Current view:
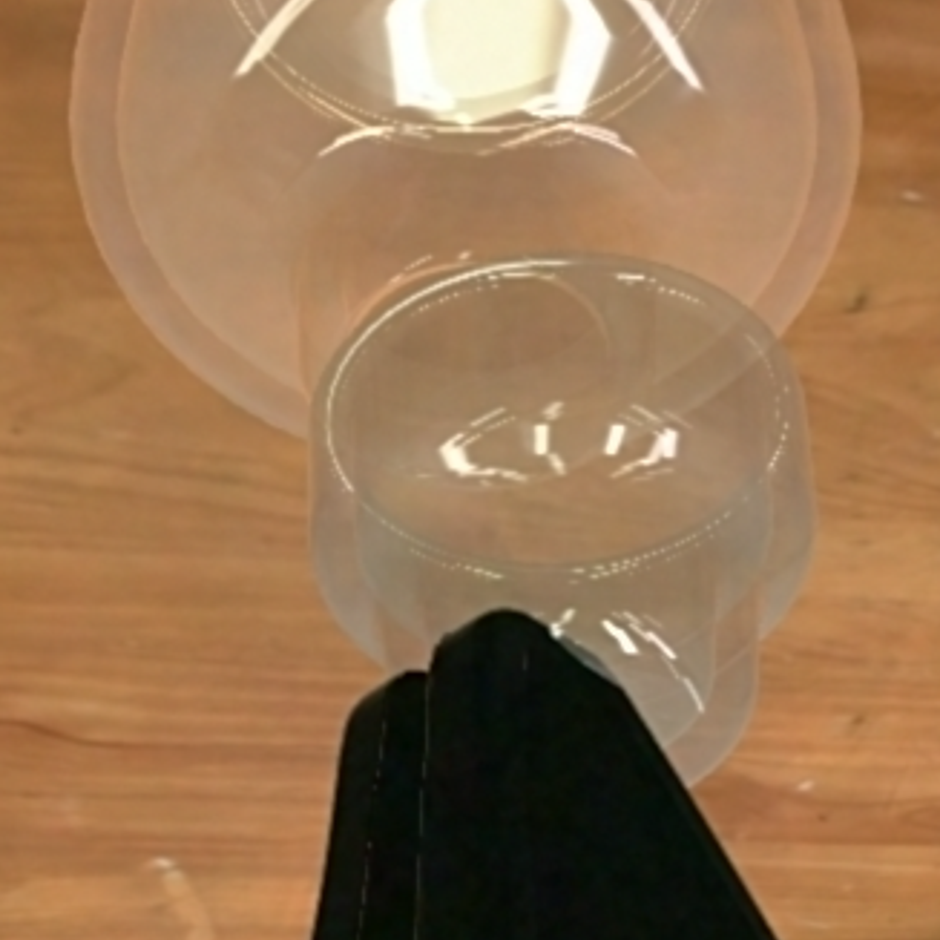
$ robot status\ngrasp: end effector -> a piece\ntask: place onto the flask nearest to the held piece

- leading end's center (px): (558, 425)
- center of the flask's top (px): (480, 378)
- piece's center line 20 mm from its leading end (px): (571, 626)
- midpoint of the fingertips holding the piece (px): (580, 763)
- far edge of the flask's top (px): (487, 498)
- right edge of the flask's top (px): (652, 371)
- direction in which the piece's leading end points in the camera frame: [-0.09, -0.75, 0.66]
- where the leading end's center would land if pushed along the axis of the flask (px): (551, 304)
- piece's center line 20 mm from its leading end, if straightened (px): (570, 617)

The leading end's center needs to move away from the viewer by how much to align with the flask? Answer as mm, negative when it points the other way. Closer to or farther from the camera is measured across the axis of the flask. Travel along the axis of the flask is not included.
8

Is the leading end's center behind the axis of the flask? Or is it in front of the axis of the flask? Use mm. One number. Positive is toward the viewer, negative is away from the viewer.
8

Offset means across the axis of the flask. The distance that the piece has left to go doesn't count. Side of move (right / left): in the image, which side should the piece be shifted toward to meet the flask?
Left

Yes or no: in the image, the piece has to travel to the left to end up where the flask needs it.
Yes

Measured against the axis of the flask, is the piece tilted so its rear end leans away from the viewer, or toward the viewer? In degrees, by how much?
away, 3°
